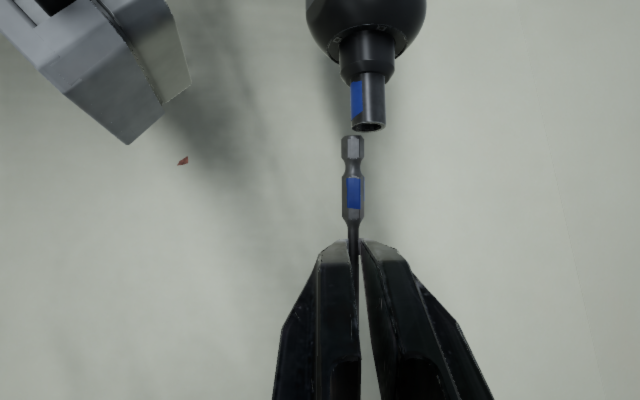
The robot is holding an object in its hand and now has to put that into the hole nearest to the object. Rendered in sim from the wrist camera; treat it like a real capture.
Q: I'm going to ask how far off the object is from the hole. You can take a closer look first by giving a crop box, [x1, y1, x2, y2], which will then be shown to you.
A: [280, 100, 410, 230]
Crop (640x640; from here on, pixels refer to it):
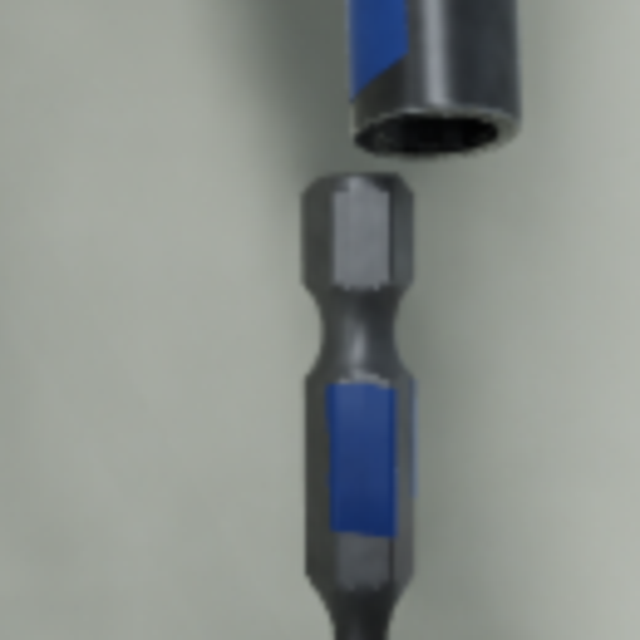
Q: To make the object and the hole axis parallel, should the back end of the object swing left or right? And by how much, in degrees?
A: 1 degree right
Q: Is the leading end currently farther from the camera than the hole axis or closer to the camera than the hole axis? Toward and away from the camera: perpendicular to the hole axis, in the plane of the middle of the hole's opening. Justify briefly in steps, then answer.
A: Leading end at (357, 175), hole at (437, 136)
Gap along the axis ≈ 1.2 mm
Pushed straight in, it lands at (357, 156)
Its miss has a component of 15.7 px farther from the camera
Scale that way ≈ 4.81 px/mm
Offset = 15.7 / 4.81 = 3.3 mm
Answer: Farther
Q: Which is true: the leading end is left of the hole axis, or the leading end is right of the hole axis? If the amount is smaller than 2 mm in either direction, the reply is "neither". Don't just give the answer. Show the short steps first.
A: Leading end at (357, 175), hole at (437, 136)
Gap along the axis ≈ 1.2 mm
Pushed straight in, it lands at (357, 156)
Its miss has a component of 80.6 px left
Scale that way ≈ 16.35 px/mm
Offset = 80.6 / 16.35 = 4.9 mm
Answer: Left
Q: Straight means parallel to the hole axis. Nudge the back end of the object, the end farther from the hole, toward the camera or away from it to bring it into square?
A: Toward the camera
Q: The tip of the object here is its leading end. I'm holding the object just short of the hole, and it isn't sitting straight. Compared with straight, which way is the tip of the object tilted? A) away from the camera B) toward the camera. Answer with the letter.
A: B
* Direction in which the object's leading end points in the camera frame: [-0.02, -0.99, -0.14]
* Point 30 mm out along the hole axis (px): (451, 634)
